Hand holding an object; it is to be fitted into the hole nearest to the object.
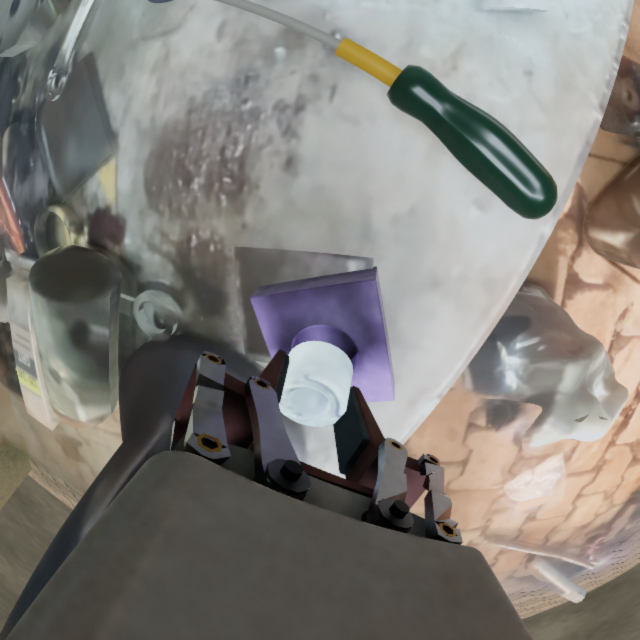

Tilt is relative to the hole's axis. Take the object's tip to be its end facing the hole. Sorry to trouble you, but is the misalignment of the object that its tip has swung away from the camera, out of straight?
No
